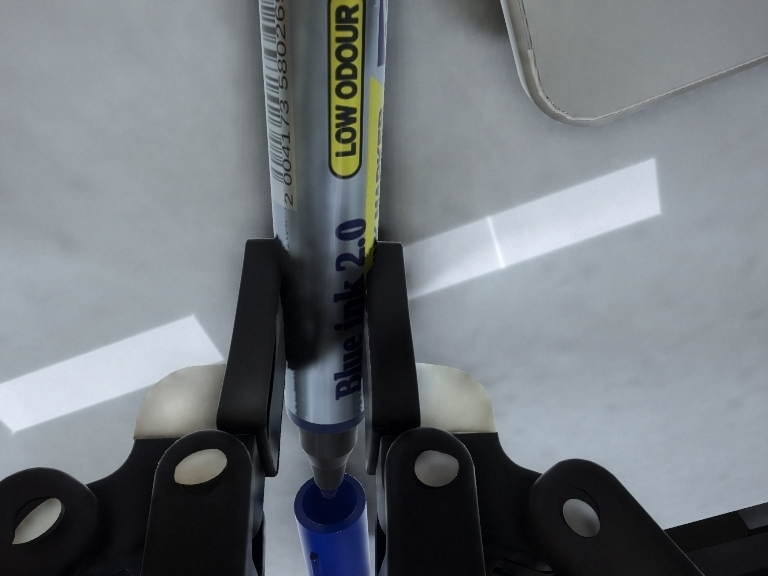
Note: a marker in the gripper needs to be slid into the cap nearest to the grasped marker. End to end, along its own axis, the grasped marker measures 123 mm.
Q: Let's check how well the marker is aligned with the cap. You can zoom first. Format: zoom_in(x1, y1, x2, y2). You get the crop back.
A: zoom_in(260, 410, 400, 550)
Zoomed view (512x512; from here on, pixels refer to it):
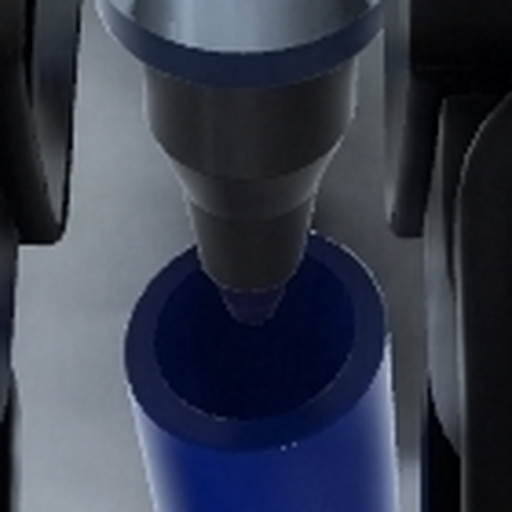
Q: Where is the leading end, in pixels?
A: (252, 318)
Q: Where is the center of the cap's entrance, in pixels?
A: (255, 330)
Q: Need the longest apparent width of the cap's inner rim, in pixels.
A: 205
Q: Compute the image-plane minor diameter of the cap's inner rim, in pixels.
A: 170
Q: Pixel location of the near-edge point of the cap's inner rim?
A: (267, 418)
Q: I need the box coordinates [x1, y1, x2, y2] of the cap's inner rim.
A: [153, 246, 355, 420]
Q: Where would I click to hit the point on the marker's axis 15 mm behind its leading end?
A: (250, 164)
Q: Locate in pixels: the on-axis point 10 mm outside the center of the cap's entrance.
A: (241, 231)
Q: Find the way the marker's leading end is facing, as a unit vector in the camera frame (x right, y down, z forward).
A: [-0.05, 0.85, 0.53]
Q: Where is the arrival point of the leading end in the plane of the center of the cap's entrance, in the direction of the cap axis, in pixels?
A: (253, 327)
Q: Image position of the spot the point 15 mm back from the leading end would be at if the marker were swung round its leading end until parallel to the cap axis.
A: (231, 166)
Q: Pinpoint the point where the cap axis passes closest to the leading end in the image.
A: (253, 320)
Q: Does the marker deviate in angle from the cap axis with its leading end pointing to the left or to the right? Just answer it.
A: Left
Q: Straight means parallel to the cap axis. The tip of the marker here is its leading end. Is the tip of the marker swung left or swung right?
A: It's swung left.
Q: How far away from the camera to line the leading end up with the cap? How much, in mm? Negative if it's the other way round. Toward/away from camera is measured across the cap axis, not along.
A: 0
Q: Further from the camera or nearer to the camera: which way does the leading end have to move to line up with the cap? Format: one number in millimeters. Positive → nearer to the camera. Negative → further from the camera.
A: 0
